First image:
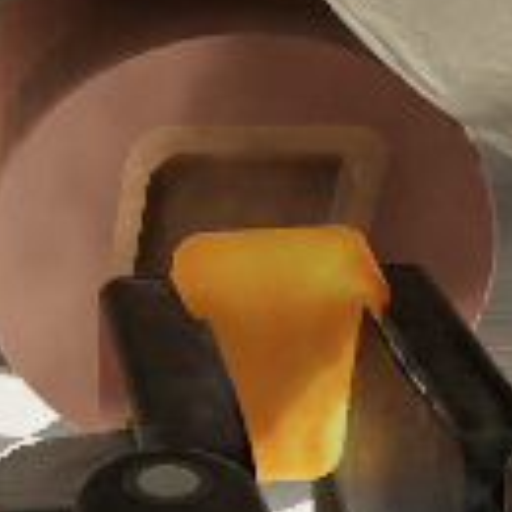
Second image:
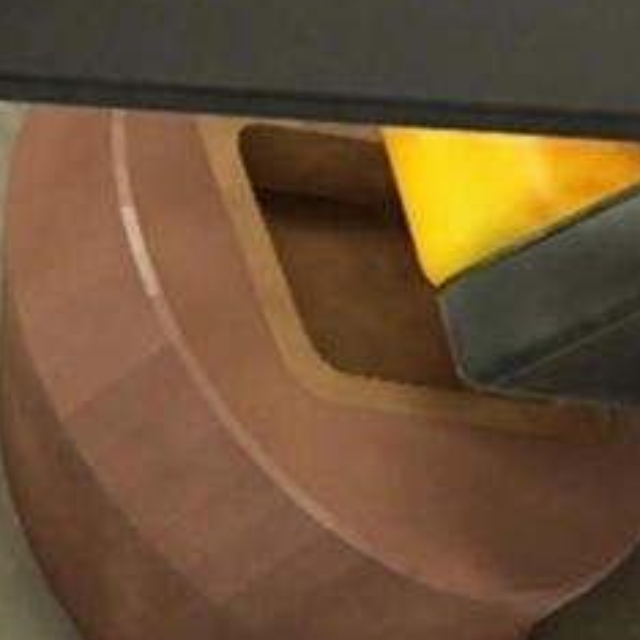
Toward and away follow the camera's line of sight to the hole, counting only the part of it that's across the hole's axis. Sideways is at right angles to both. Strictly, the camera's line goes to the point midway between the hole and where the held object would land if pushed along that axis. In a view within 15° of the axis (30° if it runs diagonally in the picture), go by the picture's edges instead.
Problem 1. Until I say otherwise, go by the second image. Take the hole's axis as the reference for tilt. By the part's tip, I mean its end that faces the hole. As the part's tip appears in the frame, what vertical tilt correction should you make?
Tip tilted down
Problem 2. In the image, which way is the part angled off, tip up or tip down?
Tip up
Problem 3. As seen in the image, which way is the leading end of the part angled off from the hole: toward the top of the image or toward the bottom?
top
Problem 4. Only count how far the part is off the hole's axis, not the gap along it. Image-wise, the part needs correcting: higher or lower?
Higher
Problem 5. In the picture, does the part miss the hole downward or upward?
It misses downward in the picture.
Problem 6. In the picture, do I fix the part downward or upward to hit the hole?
Fix it upward in the picture.
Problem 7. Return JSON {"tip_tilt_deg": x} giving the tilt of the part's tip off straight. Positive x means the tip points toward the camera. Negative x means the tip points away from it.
{"tip_tilt_deg": -5.9}
